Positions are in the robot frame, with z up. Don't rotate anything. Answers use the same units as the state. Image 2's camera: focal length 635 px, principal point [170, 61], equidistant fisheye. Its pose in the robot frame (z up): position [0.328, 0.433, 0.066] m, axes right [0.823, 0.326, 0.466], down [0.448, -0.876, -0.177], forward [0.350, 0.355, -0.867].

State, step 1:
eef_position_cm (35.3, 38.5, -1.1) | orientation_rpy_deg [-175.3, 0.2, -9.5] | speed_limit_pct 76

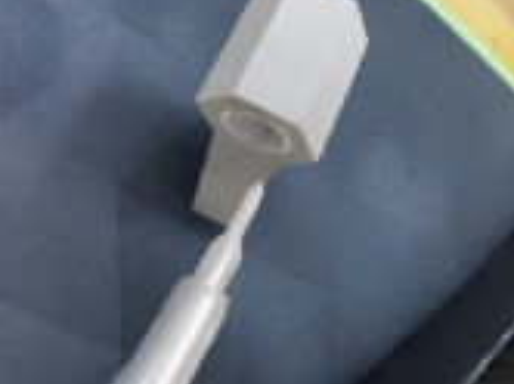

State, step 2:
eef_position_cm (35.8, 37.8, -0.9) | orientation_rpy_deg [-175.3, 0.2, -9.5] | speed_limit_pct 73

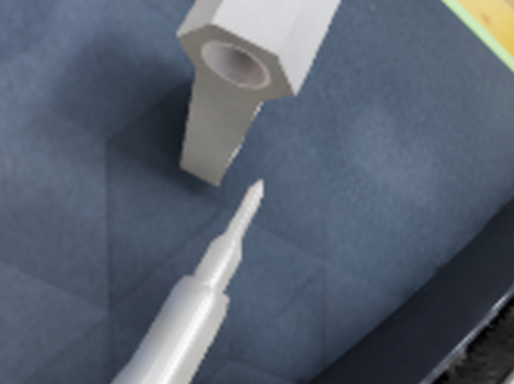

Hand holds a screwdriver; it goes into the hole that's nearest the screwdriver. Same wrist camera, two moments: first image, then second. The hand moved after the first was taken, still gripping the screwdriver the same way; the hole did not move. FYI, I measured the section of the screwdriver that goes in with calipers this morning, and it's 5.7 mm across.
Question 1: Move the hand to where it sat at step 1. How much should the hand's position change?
(-0.5, 0.7, -0.2)
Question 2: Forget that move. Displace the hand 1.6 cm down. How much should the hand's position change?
(0.0, 0.0, -1.6)
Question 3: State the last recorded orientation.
[-175.3, 0.2, -9.5]
